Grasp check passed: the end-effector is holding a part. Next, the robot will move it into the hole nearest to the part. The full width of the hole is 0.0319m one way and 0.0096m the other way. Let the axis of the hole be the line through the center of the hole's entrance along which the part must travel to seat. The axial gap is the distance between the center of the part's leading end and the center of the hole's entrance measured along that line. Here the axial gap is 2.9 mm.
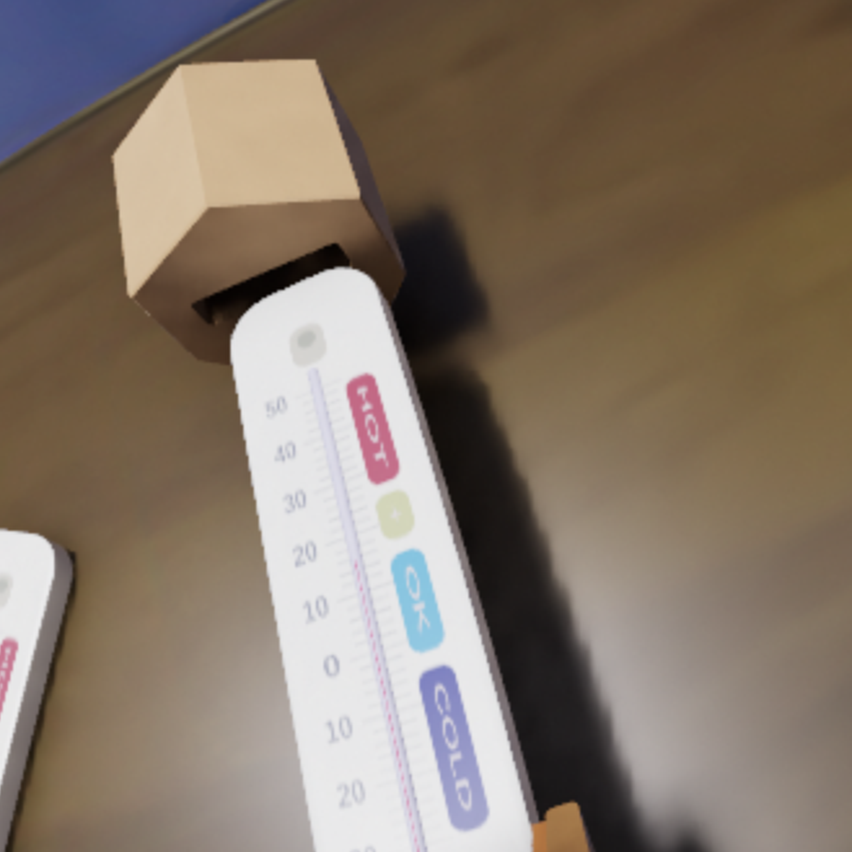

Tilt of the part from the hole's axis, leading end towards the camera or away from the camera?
Away

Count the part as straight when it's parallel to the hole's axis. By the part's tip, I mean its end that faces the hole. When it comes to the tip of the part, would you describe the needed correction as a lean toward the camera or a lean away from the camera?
Toward

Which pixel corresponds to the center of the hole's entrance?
(271,285)

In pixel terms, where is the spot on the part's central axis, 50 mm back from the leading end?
(354,512)

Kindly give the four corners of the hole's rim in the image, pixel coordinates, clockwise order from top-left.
(188,304), (337,241), (354,267), (211,327)

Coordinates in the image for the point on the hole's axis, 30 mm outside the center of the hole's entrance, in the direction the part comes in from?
(301,416)

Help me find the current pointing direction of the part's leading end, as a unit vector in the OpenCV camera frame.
[-0.13, -0.76, 0.63]

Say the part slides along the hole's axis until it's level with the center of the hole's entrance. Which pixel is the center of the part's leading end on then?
(298,284)

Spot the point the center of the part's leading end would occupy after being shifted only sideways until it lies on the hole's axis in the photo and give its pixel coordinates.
(274,297)
